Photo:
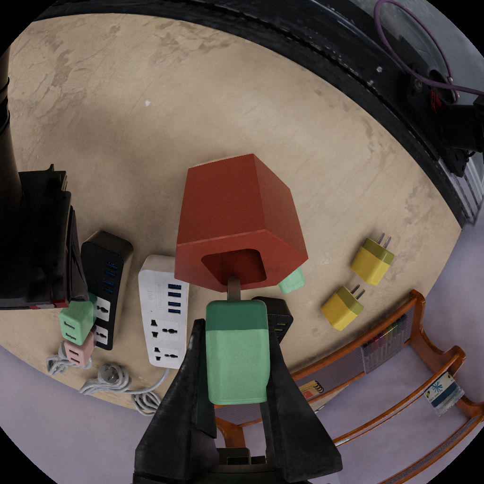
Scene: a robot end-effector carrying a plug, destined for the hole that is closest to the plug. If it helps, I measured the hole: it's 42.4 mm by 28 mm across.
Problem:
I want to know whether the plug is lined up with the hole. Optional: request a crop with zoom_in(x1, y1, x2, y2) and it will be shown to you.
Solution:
zoom_in(140, 170, 390, 420)
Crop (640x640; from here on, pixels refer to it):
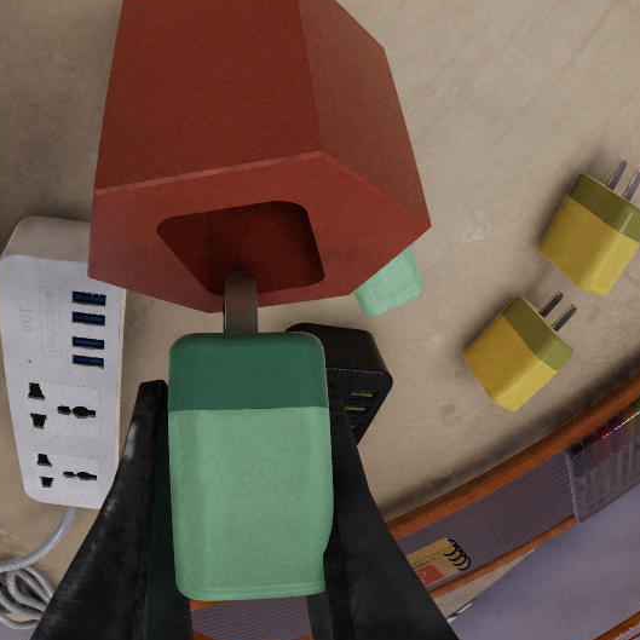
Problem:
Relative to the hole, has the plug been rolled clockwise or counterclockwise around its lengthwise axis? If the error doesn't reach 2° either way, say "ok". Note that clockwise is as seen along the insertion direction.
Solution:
Clockwise
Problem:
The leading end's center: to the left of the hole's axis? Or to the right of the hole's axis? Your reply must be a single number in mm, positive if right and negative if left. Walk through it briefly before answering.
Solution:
Leading end at [238, 282], hole at [249, 257]
Gap along the axis ≈ 2.9 mm
Pushed straight in, it lands at [237, 270]
Its miss has a component of 12.9 px left
Scale that way ≈ 4.76 px/mm
Offset = 12.9 / 4.76 = 2.7 mm
Final answer: -2.7
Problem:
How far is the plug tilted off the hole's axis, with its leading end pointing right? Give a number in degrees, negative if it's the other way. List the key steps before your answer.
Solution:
Leading end at [238, 282]
50 mm back along its center line: [247, 522]
If it were straight, that would be at [251, 522]
The difference has a component of 4.2 px left
At about 5.33 px/mm, that's 4.2 / 5.33 = 0.8 mm
Its back end leans asin(0.8 / 50) = 1° that way, so its leading end points right
Final answer: 1
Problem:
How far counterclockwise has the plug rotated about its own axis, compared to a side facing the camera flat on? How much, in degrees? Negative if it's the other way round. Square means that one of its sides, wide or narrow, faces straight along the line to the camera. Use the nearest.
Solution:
-4
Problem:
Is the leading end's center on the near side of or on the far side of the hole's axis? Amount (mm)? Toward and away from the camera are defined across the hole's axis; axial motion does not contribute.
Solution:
6.5 mm to the far side
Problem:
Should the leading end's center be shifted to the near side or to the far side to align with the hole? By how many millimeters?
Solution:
6.5 mm to the near side
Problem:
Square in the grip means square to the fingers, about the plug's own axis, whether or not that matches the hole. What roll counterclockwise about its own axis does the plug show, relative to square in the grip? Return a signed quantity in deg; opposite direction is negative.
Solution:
-7
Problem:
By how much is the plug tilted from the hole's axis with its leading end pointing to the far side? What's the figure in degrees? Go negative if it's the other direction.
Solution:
-1
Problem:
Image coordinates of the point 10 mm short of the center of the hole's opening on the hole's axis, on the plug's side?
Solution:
[252, 303]
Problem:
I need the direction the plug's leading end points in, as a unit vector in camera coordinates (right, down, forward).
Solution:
[-0.05, -0.86, 0.52]
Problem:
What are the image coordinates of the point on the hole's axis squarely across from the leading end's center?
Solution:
[250, 270]
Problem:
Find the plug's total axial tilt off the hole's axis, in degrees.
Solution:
1
